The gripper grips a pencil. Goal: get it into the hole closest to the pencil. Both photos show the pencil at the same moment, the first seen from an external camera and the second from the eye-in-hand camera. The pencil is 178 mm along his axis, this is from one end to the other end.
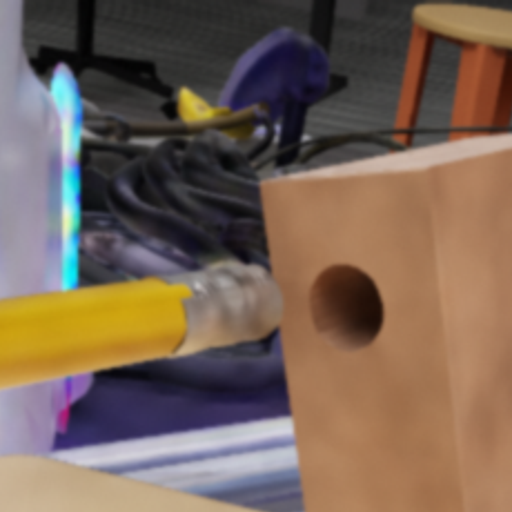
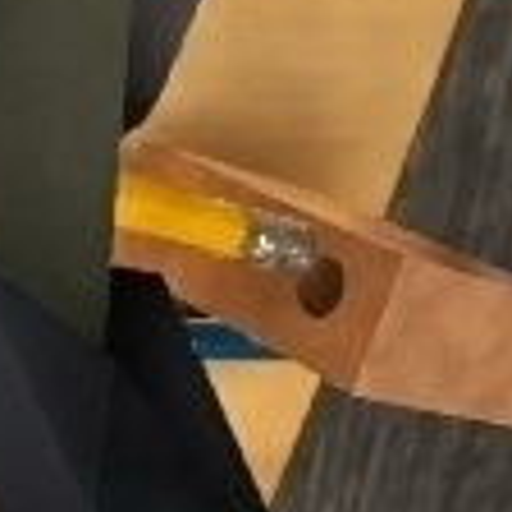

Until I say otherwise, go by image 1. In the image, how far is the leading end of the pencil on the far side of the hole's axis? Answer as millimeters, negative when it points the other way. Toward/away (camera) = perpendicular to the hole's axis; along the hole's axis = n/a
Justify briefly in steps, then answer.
Image 1: leading end at (252, 302), hole at (345, 308)
Image 2: leading end at (296, 249), hole at (321, 286)
Let g be the gap along the axis, d the offset away from image 1's camera, and s the offset downward in image 1
s ≈ -3.5 mm
In image 1 it looks 8.9 mm out along the axis: 0.57 g + 0.82 d + 0.01 s = 8.9
In image 2 it looks -4.2 mm across the axis (down is positive): -1.0 d + 0.08 s = -4.2
Solving: g = 10.0 mm, d = 3.9 mm
=> 3.9
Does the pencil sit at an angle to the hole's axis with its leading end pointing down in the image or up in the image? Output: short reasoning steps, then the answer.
Leading end at (252, 302)
20 mm back along its center line: (122, 324)
If it were straight, that would be at (125, 341)
The difference has a component of 16.8 px up in the image
At about 10.91 px/mm, that's 16.8 / 10.91 = 1.5 mm
Its rear end leans asin(1.5 / 20) = 4° that way, so its leading end points down in the image
=> Down
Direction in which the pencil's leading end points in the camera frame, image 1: [0.54, -0.22, 0.82]
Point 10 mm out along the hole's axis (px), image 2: (273, 274)
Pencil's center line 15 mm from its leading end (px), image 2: (225, 229)
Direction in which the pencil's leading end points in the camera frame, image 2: [0.73, 0.26, 0.63]
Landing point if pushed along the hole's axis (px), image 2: (343, 262)
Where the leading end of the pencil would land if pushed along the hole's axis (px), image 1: (306, 285)
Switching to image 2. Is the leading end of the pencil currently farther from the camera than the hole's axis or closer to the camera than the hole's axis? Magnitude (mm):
3.1 mm closer
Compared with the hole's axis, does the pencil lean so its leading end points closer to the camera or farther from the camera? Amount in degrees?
4° farther
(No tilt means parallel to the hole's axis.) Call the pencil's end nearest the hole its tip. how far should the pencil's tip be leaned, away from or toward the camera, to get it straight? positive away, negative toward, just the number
-4°
